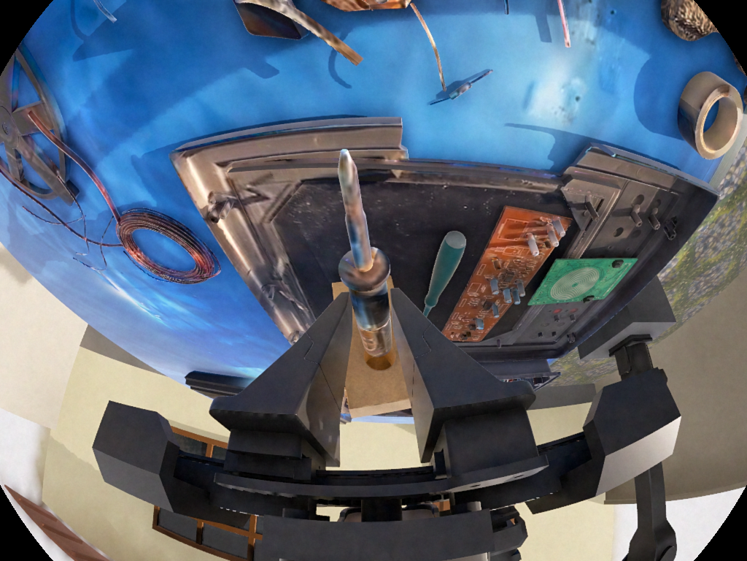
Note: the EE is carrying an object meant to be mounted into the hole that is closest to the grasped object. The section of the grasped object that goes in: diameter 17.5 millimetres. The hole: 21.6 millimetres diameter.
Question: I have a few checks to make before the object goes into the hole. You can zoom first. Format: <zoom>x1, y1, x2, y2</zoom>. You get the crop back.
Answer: <zoom>330, 300, 440, 410</zoom>
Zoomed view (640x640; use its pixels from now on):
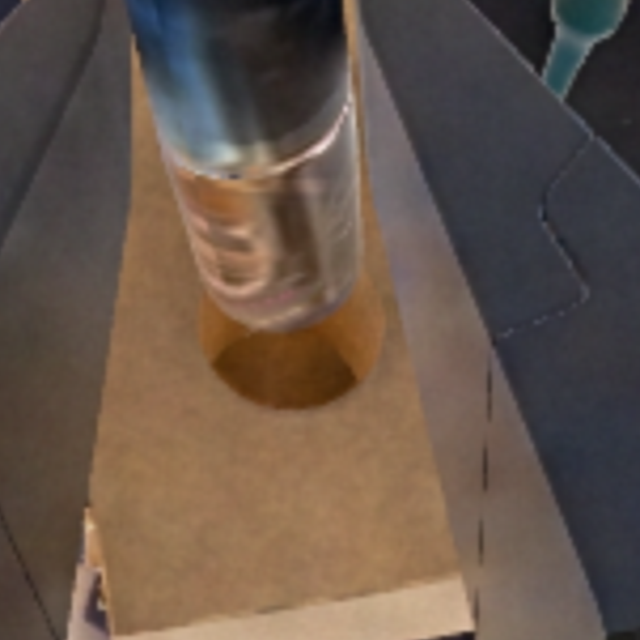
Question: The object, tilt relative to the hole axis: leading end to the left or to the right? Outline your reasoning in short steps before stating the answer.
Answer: Leading end at (281, 259)
50 mm back along its center line: (239, 29)
If it were straight, that would be at (305, 20)
The difference has a component of 64.3 px to the left
At about 12.49 px/mm, that's 64.3 / 12.49 = 5.1 mm
Its rear end leans asin(5.1 / 50) = 6° that way, so its leading end points to the right
Answer: right
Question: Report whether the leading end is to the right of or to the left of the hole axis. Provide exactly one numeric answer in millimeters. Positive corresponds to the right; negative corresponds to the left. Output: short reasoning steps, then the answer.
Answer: Leading end at (281, 259), hole at (291, 321)
Gap along the axis ≈ 19.1 mm
Pushed straight in, it lands at (274, 322)
Its miss has a component of 16.1 px to the left
Scale that way ≈ 8.64 px/mm
Offset = 16.1 / 8.64 = 1.9 mm
Answer: -1.9
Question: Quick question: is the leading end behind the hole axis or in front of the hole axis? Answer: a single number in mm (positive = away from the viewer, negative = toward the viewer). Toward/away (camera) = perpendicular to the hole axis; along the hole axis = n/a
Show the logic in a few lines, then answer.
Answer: Leading end at (281, 259), hole at (291, 321)
Gap along the axis ≈ 19.1 mm
Pushed straight in, it lands at (274, 322)
Its miss has a component of 3.0 px toward the viewer
Scale that way ≈ 8.06 px/mm
Offset = 3.0 / 8.06 = 0.4 mm
Answer: -0.4
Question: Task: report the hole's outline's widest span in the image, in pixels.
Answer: 187 px
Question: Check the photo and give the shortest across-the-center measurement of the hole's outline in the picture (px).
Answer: 173 px
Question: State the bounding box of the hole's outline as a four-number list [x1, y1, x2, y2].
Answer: [197, 235, 384, 410]
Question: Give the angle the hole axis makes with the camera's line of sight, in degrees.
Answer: 20°
